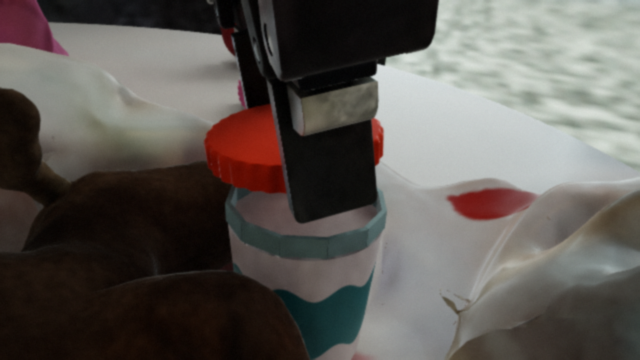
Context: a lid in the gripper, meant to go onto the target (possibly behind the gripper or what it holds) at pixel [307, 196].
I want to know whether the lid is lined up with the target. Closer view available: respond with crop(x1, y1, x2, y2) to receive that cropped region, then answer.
crop(140, 30, 420, 310)
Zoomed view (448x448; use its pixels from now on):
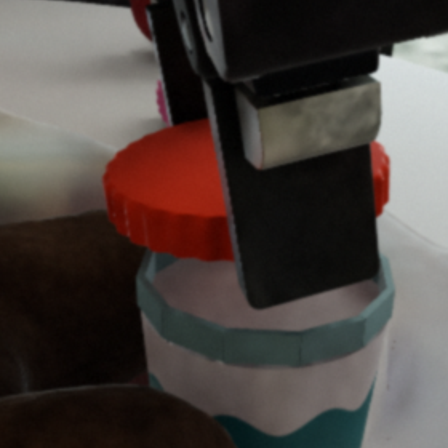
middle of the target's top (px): (267, 266)
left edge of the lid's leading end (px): (109, 203)
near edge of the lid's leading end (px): (244, 264)
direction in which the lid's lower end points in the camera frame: [0.04, 0.89, 0.46]
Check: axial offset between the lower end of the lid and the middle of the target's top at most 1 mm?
no
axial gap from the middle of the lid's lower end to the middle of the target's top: 8.7 mm
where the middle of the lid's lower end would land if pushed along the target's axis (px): (247, 238)
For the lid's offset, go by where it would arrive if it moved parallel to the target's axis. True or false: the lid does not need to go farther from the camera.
True
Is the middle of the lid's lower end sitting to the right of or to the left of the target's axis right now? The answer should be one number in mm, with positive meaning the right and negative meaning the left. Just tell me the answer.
-3.8
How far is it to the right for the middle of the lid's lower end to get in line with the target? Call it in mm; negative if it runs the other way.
3.8
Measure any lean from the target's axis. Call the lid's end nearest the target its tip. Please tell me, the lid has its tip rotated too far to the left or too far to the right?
Too far to the right.
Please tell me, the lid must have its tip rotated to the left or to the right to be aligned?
To the left.
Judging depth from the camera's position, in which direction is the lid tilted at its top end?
Toward the camera's position
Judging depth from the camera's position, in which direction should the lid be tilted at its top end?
Away from the camera's position
